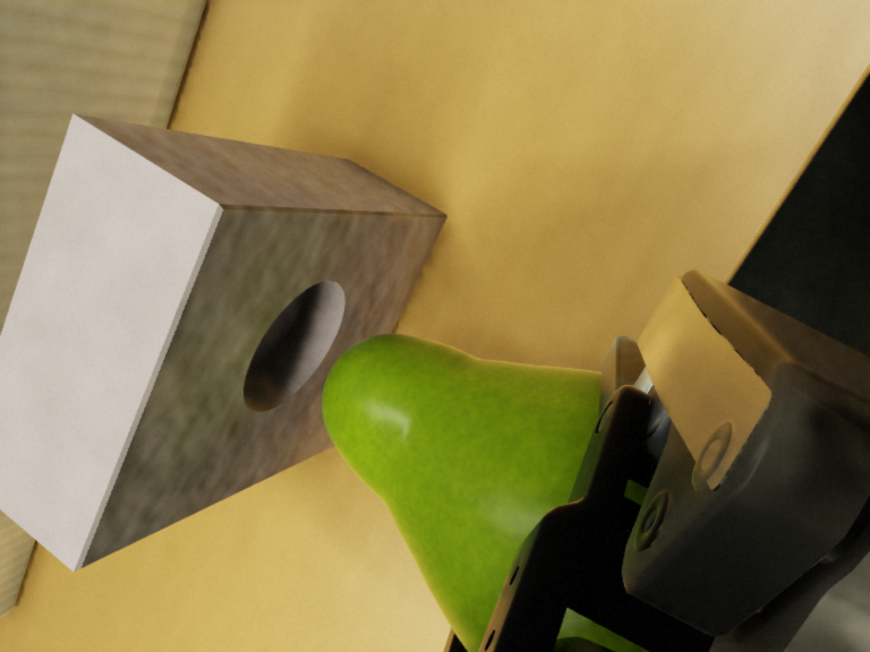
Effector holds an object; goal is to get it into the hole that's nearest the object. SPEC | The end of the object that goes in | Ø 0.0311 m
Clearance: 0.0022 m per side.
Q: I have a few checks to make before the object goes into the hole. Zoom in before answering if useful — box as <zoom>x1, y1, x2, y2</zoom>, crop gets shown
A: <zoom>150, 122, 680, 652</zoom>
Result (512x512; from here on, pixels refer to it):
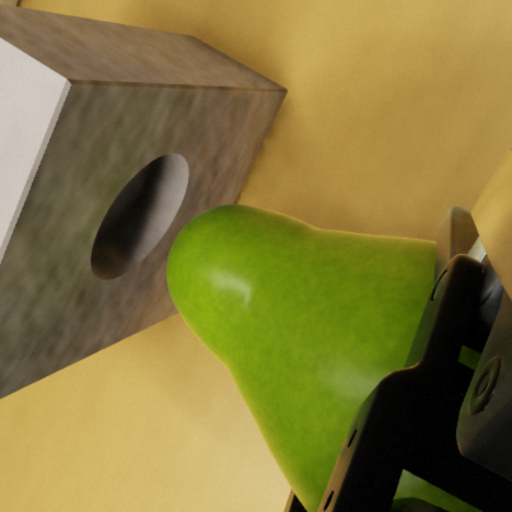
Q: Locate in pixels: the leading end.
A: (184, 237)
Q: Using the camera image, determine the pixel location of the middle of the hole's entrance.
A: (142, 217)
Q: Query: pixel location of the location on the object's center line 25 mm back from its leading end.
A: (269, 294)
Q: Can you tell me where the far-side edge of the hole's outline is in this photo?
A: (165, 232)
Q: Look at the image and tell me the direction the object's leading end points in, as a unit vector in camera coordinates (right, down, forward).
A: [-0.81, -0.51, 0.30]
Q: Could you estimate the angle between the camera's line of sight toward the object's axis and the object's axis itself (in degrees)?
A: 69
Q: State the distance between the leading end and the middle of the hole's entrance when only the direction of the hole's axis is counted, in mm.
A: 13
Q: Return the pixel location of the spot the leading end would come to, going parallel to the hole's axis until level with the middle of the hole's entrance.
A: (143, 210)
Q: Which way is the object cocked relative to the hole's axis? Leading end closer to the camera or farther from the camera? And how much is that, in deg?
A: 1° farther
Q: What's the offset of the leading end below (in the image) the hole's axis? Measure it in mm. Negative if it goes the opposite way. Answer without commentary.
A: -2
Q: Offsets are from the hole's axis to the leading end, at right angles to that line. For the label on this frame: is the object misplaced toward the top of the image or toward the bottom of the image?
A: Top
